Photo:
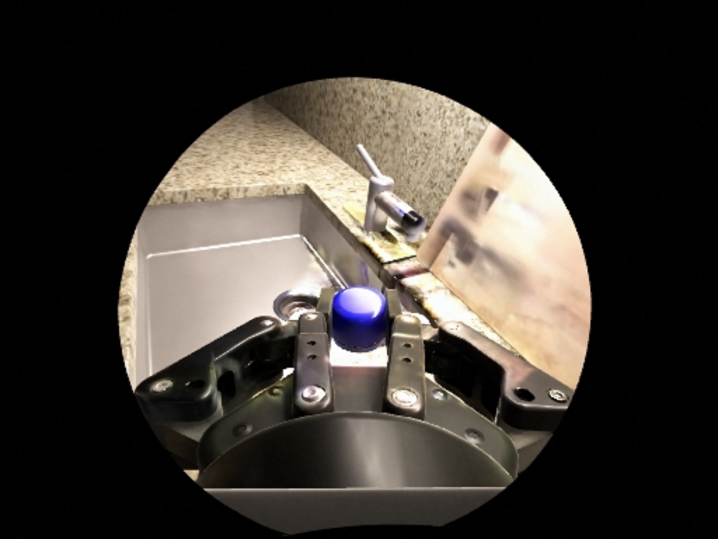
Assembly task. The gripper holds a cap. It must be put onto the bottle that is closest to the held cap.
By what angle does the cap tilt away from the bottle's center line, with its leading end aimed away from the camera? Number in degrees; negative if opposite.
0

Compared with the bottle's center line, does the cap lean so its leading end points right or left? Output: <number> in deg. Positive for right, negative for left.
+8

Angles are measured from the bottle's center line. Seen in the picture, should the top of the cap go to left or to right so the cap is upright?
right

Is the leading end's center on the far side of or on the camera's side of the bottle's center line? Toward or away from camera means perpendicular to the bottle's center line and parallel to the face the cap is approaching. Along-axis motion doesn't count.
far side

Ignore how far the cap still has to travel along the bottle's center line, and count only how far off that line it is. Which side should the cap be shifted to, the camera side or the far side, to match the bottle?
The camera side, 4 mm.

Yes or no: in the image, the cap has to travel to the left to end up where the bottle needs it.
Yes

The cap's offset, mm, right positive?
1 mm
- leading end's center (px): (359, 332)
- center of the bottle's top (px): (353, 352)
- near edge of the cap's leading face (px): (355, 353)
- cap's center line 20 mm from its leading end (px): (358, 305)
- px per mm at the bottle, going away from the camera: 1.3
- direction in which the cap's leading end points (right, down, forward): [0.01, 0.83, 0.56]
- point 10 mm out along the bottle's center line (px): (355, 339)
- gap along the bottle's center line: 12 mm
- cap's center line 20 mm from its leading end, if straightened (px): (363, 306)
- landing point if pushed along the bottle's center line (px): (356, 346)
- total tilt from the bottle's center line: 8°
